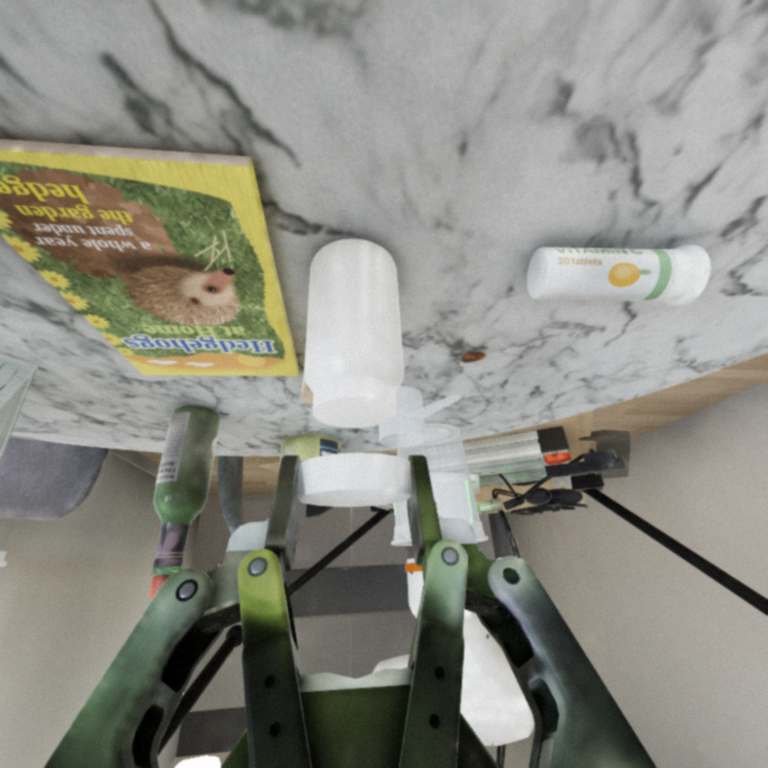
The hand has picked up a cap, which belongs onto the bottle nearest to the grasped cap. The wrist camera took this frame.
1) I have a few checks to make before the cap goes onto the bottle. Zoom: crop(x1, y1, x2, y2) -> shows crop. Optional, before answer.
crop(230, 300, 490, 560)
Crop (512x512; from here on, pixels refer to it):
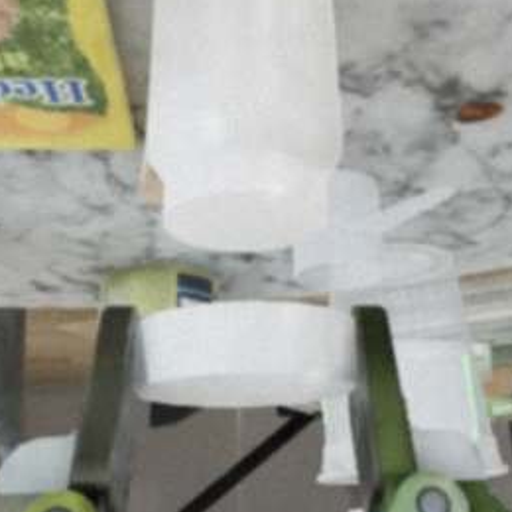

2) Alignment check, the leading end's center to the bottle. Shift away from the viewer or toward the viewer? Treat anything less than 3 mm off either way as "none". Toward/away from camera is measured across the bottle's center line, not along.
Away

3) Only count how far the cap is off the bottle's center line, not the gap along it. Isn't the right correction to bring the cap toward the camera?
No

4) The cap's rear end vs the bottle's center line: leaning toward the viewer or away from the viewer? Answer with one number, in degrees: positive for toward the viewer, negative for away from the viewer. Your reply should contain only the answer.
-1

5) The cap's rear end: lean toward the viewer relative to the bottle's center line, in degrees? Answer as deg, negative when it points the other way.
-1
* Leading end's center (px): [247, 329]
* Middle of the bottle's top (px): [246, 224]
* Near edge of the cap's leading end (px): [247, 300]
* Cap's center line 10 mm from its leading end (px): [247, 377]
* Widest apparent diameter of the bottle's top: 166 px
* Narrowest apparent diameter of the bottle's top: 61 px
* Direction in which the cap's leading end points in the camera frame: [-0.03, -0.91, 0.42]
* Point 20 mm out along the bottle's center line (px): [246, 302]

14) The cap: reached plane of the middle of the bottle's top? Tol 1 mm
No
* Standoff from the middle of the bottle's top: 30.5 mm
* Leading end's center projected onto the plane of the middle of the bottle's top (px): [246, 197]
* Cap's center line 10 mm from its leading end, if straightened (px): [248, 377]
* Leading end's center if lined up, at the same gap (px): [246, 346]
